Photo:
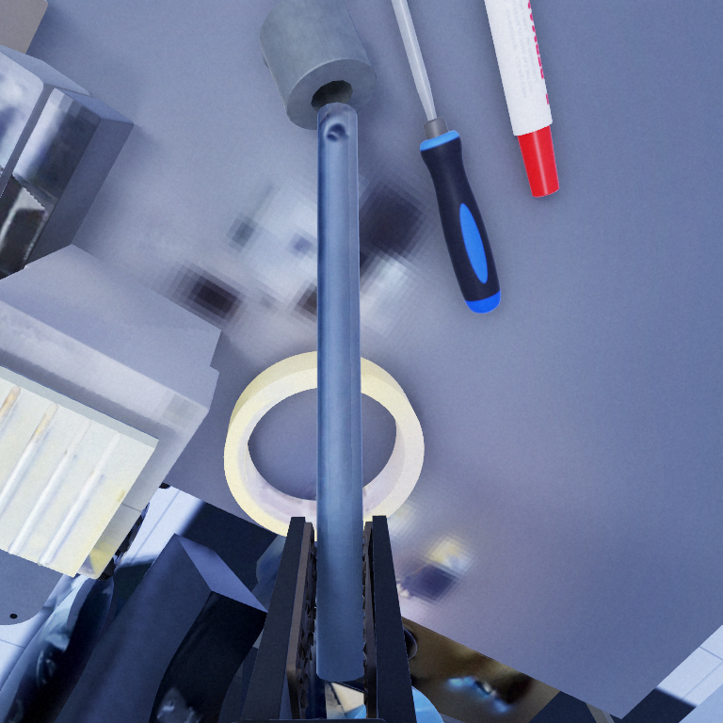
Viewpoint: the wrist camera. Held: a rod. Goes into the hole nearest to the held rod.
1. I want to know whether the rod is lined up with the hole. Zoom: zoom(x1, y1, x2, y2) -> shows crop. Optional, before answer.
zoom(230, 30, 460, 260)
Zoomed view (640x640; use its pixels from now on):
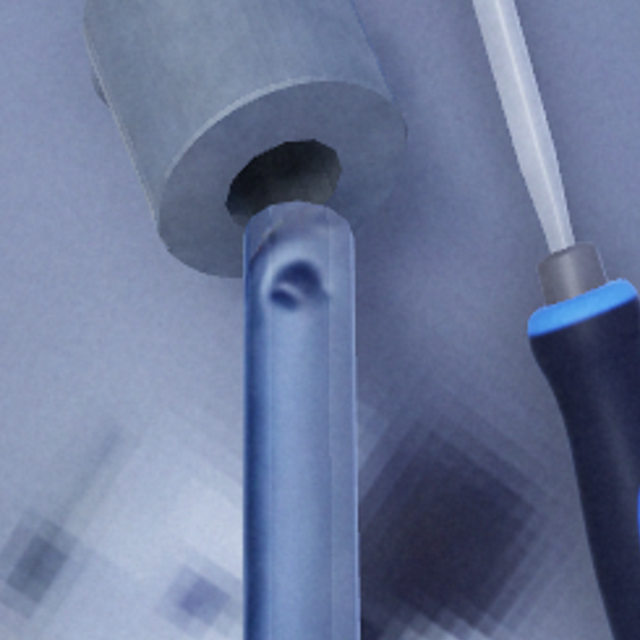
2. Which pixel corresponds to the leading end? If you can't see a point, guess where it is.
(298, 238)
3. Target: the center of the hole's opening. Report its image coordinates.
(284, 187)
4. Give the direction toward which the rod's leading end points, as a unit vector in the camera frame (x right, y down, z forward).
[-0.01, -0.98, 0.19]
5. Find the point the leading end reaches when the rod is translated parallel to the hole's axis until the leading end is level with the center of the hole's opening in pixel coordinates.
(279, 192)
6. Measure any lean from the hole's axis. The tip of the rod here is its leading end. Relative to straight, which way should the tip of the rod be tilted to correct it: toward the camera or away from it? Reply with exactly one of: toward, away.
toward
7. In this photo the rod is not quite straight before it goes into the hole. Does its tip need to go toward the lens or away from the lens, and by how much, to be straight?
Toward the lens, 5°
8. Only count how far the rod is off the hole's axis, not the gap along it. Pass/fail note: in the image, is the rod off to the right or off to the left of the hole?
Off to the left
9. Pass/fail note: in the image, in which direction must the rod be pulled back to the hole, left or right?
Right
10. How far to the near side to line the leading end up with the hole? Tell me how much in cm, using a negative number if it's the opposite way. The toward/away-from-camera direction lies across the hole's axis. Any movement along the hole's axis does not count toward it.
0.06
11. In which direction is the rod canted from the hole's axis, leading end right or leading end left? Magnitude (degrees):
Right, 19°
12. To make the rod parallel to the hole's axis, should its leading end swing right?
No
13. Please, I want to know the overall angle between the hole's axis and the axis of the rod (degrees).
20°
